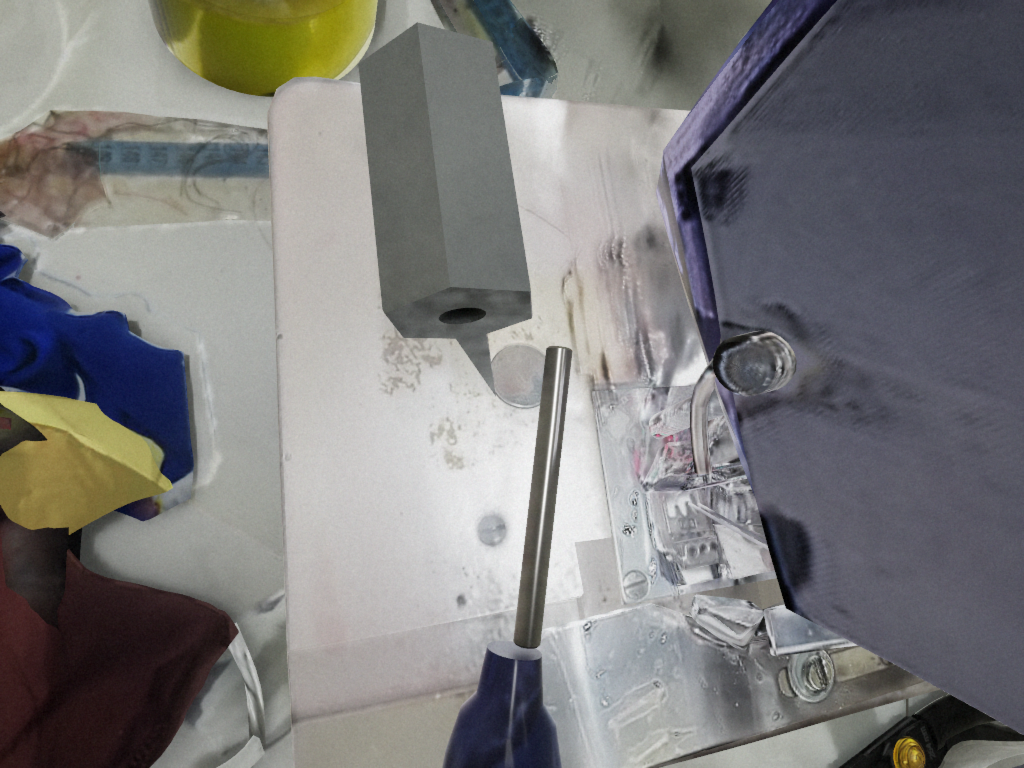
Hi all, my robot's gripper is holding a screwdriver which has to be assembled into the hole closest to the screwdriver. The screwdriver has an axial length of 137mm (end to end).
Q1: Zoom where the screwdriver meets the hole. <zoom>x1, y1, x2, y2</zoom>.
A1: <zoom>410, 250, 740, 580</zoom>
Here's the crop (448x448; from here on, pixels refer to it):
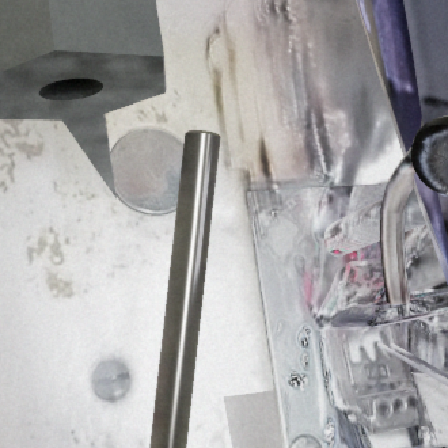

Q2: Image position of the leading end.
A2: (203, 132)

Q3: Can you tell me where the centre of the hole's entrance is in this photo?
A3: (71, 89)

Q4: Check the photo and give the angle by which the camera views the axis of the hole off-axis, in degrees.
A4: 71

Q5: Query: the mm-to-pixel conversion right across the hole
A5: 8.7

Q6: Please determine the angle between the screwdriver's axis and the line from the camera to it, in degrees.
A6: 82

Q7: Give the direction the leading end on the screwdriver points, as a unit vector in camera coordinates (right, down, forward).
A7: [0.10, -0.99, 0.08]

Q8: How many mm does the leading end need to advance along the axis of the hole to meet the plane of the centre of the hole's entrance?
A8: 3 mm

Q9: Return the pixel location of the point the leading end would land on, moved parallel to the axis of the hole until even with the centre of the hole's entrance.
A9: (199, 112)

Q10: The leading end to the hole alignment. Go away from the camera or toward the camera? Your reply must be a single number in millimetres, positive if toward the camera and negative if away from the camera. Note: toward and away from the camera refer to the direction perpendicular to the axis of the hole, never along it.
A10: 16

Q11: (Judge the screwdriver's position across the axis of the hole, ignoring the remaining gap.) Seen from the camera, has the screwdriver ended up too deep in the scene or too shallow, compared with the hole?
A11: Too deep

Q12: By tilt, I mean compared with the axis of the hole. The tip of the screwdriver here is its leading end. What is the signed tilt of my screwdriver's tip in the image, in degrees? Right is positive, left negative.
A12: 14°

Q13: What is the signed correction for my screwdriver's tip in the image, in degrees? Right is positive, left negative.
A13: -14°

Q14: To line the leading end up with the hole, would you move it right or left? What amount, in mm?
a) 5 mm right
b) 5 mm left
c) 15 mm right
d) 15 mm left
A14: d

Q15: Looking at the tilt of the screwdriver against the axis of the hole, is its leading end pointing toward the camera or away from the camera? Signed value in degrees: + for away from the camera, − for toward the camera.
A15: -8

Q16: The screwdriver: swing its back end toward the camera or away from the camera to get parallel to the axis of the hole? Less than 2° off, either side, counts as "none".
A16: Toward

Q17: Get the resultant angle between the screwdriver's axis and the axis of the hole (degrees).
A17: 16
